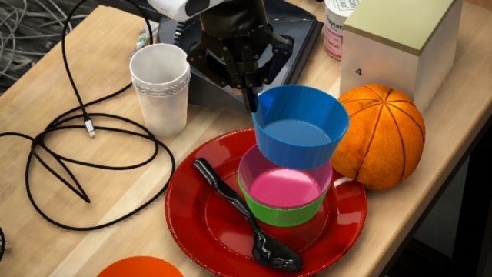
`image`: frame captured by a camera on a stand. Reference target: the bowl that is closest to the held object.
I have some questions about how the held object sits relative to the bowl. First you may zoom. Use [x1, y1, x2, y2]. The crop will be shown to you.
[180, 80, 370, 270]
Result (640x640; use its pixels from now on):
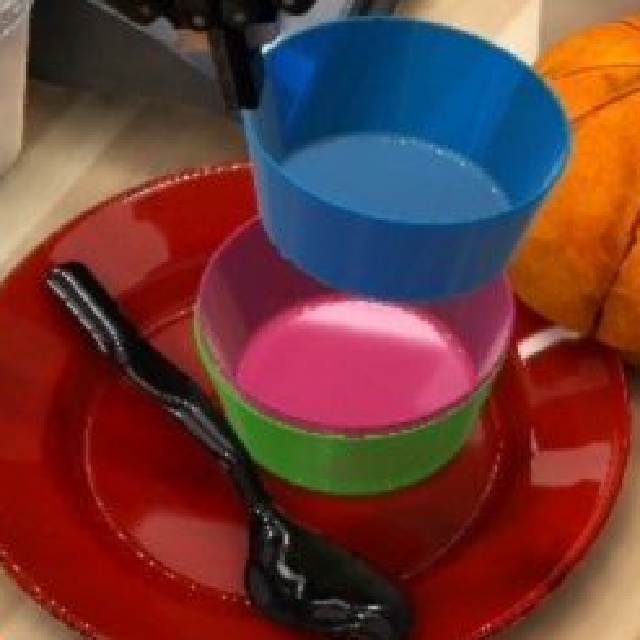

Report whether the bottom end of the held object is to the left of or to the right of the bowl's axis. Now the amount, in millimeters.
Right, 11.5 mm

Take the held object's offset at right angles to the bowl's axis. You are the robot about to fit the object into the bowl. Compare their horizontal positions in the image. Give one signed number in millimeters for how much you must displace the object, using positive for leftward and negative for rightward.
+11.5 mm

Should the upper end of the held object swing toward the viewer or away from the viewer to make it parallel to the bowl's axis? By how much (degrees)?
Toward, 8°

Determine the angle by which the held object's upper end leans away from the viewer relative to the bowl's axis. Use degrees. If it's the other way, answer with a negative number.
8

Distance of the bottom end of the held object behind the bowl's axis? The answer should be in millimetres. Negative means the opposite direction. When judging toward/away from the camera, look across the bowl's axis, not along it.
-1.7

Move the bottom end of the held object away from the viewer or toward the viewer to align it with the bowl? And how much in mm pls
Away, 1.7 mm

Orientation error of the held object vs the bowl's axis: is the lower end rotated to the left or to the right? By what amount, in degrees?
Left, 7°

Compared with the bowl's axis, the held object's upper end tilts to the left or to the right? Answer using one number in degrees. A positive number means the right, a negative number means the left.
7

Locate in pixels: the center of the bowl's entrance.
[356, 307]

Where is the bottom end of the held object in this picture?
[388, 219]

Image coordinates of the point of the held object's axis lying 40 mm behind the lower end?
[403, 135]

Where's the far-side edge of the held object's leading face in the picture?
[386, 139]

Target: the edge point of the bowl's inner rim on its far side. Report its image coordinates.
[357, 193]

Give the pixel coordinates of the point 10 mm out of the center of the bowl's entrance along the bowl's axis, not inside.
[356, 289]

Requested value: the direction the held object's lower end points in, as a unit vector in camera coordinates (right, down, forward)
[-0.11, 0.77, 0.63]

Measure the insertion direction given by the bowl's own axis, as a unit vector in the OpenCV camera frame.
[0.02, 0.68, 0.73]

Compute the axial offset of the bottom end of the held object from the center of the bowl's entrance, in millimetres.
50.6 mm

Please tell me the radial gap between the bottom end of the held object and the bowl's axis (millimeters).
11.7 mm
